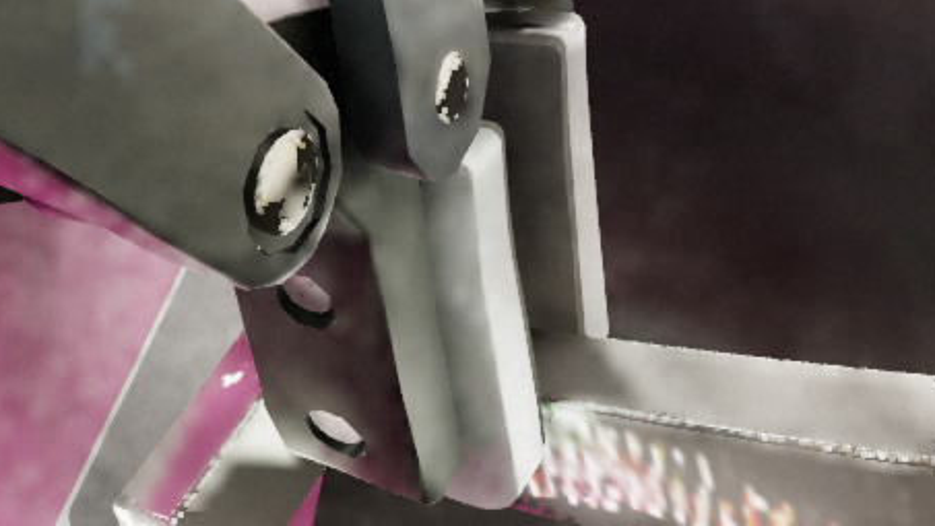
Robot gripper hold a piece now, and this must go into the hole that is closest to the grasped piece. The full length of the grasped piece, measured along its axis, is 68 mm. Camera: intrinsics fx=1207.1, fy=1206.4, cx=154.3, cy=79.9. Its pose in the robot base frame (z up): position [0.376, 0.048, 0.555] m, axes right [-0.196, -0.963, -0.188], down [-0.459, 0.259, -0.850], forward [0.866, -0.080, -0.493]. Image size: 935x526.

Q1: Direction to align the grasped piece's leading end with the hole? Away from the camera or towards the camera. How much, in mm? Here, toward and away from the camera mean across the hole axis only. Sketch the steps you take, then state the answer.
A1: Leading end at (278, 346), hole at (196, 336)
Gap along the axis ≈ 9.5 mm
Pushed straight in, it lands at (198, 335)
Its miss has a component of 0.9 px away from the camera
Scale that way ≈ 3.36 px/mm
Offset = 0.9 / 3.36 = 0.3 mm
=> Towards, 0.3 mm
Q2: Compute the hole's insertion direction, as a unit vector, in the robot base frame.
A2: [0.56, 0.83, 0.00]
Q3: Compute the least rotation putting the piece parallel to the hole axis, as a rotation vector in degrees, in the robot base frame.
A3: [12, -8, 14]
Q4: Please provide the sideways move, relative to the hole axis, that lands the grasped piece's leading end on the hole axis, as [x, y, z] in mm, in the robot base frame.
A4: [-0.3, 0.2, 0.0]
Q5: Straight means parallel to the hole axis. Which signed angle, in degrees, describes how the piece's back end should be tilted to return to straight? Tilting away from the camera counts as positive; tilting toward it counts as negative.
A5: +20°
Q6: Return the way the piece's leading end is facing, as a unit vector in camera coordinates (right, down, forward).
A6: [-0.71, 0.04, 0.70]
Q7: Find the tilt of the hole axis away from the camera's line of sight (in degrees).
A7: 68 degrees
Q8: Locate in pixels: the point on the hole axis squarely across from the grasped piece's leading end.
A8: (277, 348)
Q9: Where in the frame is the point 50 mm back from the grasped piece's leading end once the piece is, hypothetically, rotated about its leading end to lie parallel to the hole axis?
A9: (804, 422)
